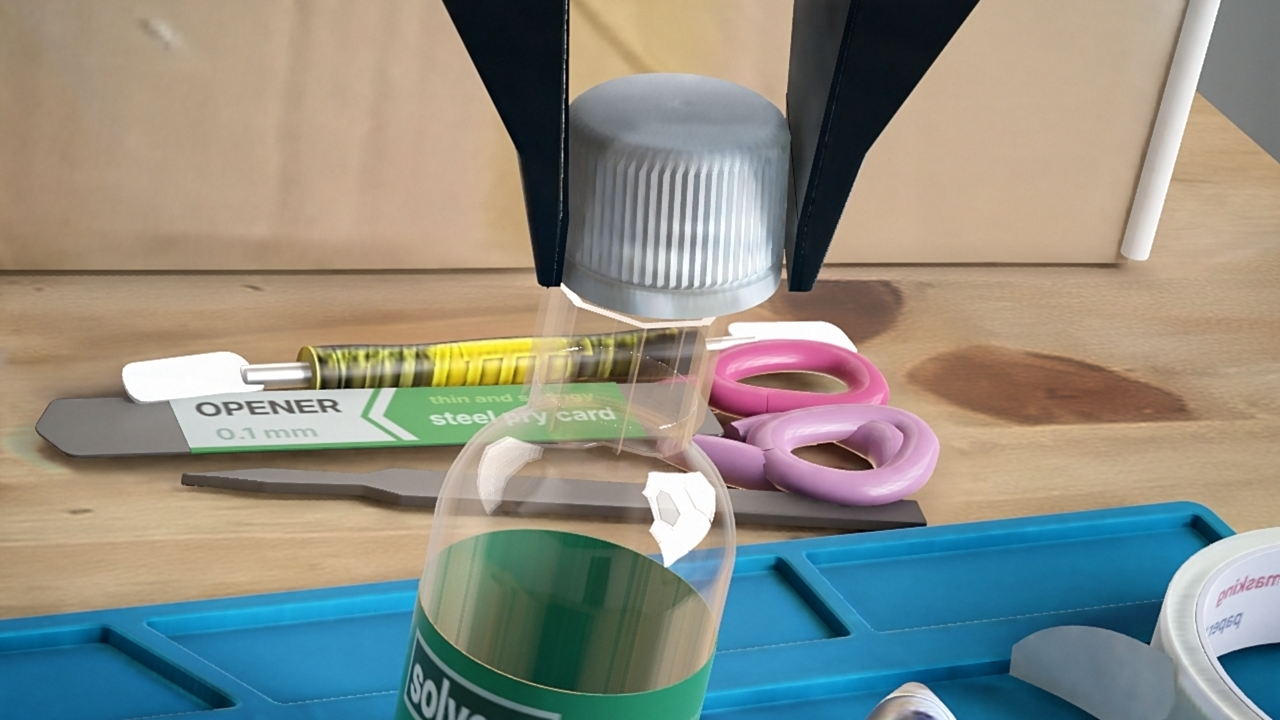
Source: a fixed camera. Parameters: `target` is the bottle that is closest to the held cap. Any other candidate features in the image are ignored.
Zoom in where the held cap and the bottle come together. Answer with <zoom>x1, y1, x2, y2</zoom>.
<zoom>400, 0, 840, 440</zoom>
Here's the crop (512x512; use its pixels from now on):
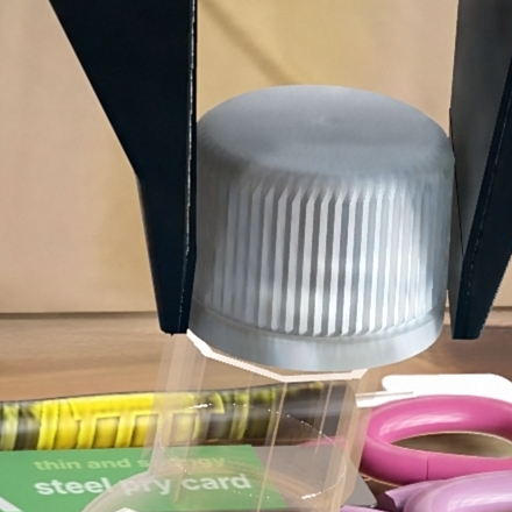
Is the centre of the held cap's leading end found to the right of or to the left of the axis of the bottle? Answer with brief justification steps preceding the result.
Lower end at [311, 313], bottle at [278, 330]
Gap along the axis ≈ 5.4 mm
Pushed straight on, it lands at [303, 353]
Its miss has a component of 29.0 px to the right
Scale that way ≈ 8.27 px/mm
Offset = 29.0 / 8.27 = 3.5 mm
Answer: Right
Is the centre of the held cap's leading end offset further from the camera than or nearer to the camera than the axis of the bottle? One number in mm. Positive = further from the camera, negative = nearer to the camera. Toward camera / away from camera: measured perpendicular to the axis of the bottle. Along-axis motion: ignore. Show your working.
Lower end at [311, 313], bottle at [278, 330]
Gap along the axis ≈ 5.4 mm
Pushed straight on, it lands at [303, 353]
Its miss has a component of 16.7 px nearer to the camera
Scale that way ≈ 3.62 px/mm
Offset = 16.7 / 3.62 = 4.6 mm
Answer: -4.6
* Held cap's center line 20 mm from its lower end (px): [320, 159]
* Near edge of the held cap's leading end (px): [299, 370]
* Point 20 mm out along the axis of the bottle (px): [310, 183]
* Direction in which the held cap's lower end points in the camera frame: [-0.05, 0.89, 0.45]
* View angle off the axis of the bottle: 64°
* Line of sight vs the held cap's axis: 65°
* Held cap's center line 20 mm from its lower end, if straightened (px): [344, 163]
